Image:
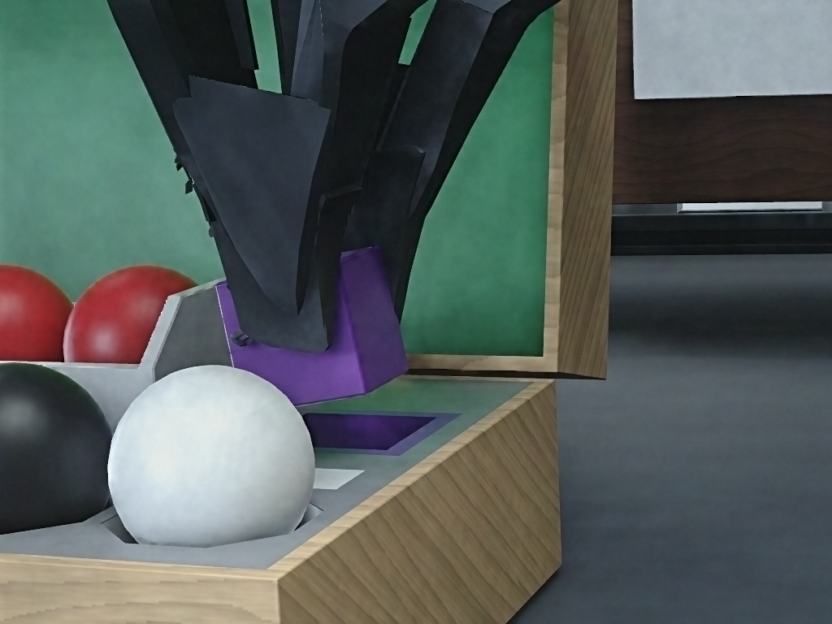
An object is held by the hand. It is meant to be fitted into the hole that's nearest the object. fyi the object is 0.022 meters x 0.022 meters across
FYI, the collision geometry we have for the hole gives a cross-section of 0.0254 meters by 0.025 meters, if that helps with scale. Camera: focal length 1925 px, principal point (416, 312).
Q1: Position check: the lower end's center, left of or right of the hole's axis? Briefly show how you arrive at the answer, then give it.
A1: Lower end at (328, 393), hole at (345, 430)
Gap along the axis ≈ 9.2 mm
Pushed straight in, it lands at (331, 447)
Its miss has a component of 15.0 px left
Scale that way ≈ 5.91 px/mm
Offset = 15.0 / 5.91 = 2.5 mm
So: Left

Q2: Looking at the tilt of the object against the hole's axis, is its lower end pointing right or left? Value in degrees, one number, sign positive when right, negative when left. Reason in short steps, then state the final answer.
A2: Lower end at (328, 393)
10 mm back along its center line: (315, 334)
If it were straight, that would be at (325, 333)
The difference has a component of 9.5 px left
At about 6.08 px/mm, that's 9.5 / 6.08 = 1.6 mm
Its upper end leans asin(1.6 / 10) = 9° that way, so its lower end points right
So: +9

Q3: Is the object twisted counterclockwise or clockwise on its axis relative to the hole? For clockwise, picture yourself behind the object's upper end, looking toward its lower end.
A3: Counterclockwise

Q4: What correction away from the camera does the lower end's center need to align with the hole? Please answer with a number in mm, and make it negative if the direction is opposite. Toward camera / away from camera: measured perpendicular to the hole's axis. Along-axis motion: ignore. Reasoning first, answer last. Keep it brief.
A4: Lower end at (328, 393), hole at (345, 430)
Gap along the axis ≈ 9.2 mm
Pushed straight in, it lands at (331, 447)
Its miss has a component of 16.1 px towards the camera
Scale that way ≈ 1.32 px/mm
Offset = 16.1 / 1.32 = 12.2 mm
So: +12.2

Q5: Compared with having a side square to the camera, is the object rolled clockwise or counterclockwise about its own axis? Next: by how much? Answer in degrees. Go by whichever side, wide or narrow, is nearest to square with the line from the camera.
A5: Clockwise, 22 degrees

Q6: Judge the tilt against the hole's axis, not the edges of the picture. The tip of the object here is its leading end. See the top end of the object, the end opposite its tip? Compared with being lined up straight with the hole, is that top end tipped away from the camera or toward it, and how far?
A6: Away from the camera, 5 degrees.

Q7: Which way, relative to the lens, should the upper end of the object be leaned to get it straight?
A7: Toward the lens

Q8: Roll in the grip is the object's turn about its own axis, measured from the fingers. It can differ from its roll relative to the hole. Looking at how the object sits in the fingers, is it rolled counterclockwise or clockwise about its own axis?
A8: Counterclockwise
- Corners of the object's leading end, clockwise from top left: (242, 416), (292, 391), (410, 371), (367, 395)
